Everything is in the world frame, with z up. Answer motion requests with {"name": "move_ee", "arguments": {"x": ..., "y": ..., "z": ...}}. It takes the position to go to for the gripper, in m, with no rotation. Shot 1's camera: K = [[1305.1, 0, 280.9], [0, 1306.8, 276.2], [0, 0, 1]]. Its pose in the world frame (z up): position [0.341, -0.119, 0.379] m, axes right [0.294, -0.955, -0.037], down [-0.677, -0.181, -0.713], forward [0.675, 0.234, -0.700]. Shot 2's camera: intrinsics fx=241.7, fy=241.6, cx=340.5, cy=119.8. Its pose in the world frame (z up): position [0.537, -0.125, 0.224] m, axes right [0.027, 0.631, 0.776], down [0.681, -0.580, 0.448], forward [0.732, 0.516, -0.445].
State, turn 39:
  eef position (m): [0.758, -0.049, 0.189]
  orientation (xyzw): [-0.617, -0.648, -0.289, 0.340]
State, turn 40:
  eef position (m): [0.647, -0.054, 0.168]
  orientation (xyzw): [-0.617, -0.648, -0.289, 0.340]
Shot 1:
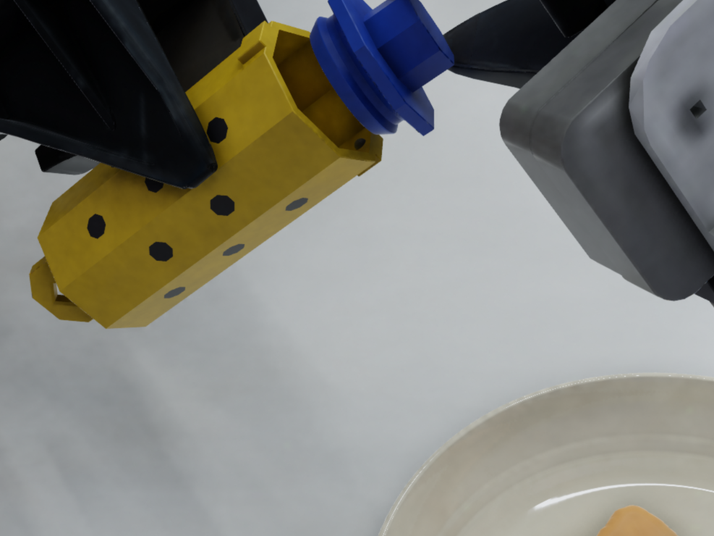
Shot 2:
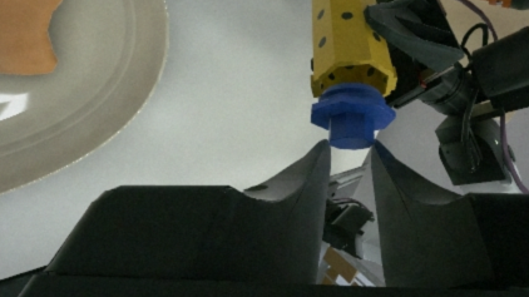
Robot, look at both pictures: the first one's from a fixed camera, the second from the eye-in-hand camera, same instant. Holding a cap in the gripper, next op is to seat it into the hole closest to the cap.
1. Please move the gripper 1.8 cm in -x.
{"name": "move_ee", "arguments": {"x": 0.629, "y": -0.054, "z": 0.168}}
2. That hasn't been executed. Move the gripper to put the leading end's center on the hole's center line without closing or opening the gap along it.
{"name": "move_ee", "arguments": {"x": 0.647, "y": -0.053, "z": 0.169}}
